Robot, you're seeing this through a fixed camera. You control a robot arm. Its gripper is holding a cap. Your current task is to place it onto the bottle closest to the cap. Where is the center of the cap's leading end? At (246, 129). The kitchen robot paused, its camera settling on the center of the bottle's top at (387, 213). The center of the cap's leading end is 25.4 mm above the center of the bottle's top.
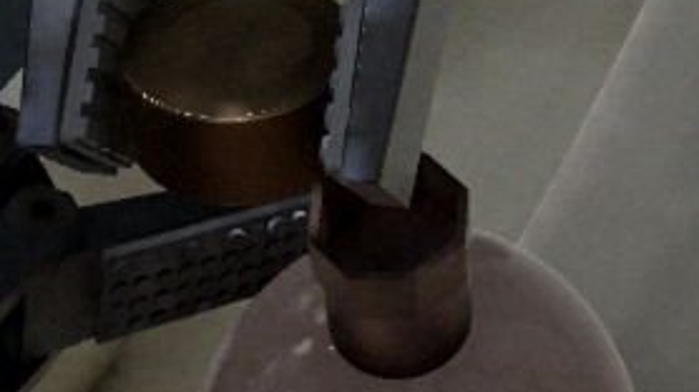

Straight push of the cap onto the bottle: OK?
Not yet. Swing the cap's top 3° left and 10° toward the camera, pivoting on its bottom. Shift the cap 16.8 mm right and 1.8 mm away from the camera. Then slide it straight on.
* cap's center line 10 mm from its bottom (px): (240, 68)
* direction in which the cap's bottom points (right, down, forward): [-0.02, 0.78, 0.62]
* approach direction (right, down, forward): [0.01, 0.67, 0.75]
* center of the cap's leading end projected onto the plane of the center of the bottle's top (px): (270, 244)
